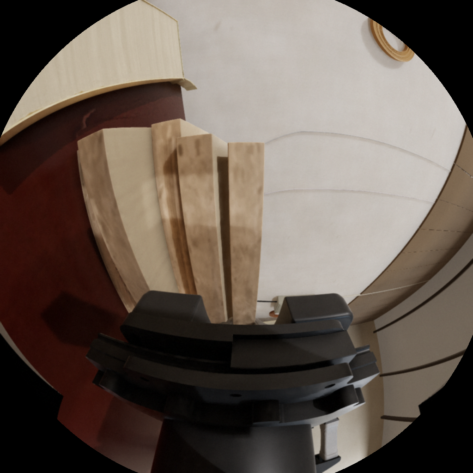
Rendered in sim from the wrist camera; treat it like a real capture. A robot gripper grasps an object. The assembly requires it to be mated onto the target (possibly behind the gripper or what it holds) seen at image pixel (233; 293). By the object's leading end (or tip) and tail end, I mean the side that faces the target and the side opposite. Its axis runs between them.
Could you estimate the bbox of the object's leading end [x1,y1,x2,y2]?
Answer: [227, 142, 239, 384]
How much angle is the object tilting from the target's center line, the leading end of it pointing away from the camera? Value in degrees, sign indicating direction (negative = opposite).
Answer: -1
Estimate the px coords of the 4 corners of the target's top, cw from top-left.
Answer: [211, 132], [233, 146], [238, 326], [233, 385]
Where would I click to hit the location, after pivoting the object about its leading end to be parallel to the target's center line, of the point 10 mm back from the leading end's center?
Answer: [246, 293]
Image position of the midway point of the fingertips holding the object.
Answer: [242, 320]
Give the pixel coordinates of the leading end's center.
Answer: [237, 293]
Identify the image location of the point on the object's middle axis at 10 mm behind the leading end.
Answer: [246, 293]
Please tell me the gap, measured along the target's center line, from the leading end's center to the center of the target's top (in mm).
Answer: 3.9
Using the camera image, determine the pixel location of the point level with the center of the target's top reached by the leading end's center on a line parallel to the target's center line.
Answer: [233, 293]
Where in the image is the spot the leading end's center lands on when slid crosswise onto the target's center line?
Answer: [236, 293]
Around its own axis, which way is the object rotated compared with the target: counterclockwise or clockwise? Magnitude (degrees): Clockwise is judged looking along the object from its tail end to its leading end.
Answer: 1 deg clockwise
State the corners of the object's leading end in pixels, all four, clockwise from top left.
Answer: [227, 142], [239, 151], [239, 327], [235, 384]
